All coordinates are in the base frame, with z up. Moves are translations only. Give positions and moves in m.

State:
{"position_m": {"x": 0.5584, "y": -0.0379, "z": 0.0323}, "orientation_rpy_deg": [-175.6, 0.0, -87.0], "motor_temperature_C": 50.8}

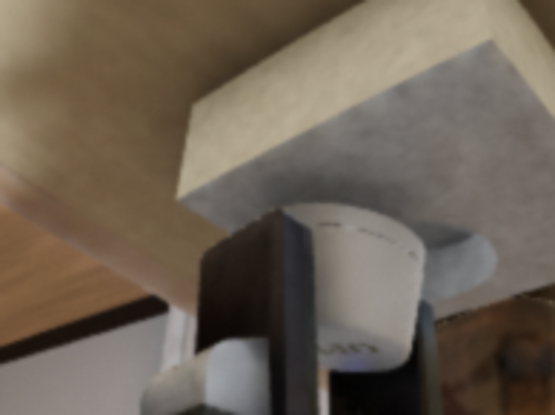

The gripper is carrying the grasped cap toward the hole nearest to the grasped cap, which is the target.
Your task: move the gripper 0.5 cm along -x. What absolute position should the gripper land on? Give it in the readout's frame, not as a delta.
{"x": 0.5534, "y": -0.0379, "z": 0.0323}
